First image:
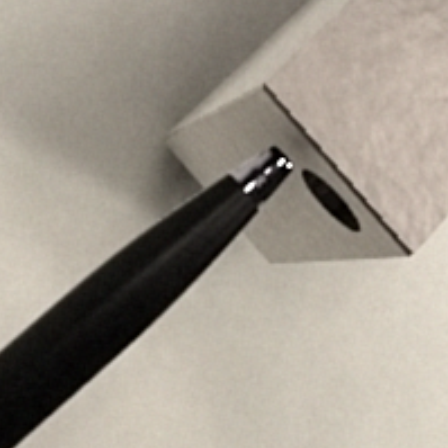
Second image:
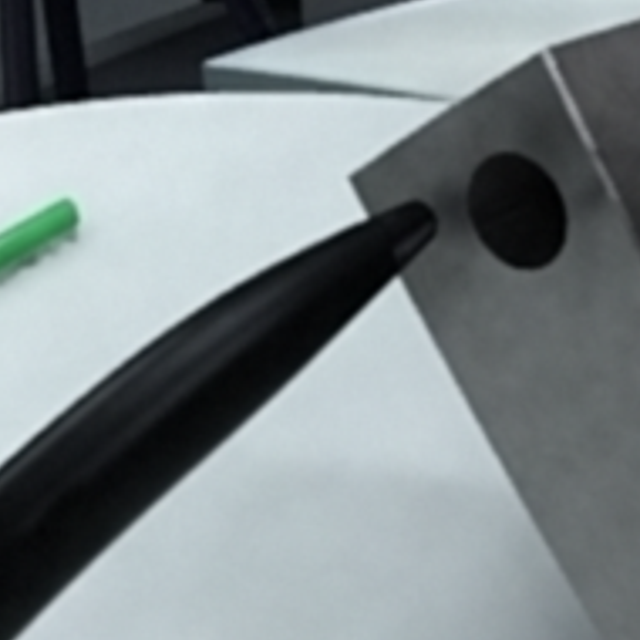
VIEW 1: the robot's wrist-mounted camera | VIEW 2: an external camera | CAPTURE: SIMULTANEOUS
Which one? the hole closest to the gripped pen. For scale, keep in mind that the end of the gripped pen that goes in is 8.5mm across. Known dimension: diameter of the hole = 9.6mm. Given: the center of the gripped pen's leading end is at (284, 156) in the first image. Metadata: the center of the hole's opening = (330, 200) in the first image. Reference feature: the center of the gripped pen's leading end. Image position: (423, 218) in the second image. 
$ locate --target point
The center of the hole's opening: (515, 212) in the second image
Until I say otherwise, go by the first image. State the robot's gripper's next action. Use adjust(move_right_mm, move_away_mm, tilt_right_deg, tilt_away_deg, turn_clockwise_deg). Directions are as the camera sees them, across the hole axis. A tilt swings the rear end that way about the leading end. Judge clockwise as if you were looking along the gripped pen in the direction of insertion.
adjust(7.3, 4.1, 4, -5, 0)

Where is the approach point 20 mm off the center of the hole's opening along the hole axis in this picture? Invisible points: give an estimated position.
(205, 332)

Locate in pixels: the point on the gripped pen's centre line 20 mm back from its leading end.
(144, 278)

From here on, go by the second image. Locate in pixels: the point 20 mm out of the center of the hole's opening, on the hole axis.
(321, 323)

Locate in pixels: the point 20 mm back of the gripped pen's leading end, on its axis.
(234, 355)

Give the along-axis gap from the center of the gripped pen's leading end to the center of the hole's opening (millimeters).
1.5

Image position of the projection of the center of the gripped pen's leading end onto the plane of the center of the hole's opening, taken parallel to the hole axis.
(435, 211)

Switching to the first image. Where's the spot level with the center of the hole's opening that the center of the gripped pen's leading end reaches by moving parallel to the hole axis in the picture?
(293, 147)
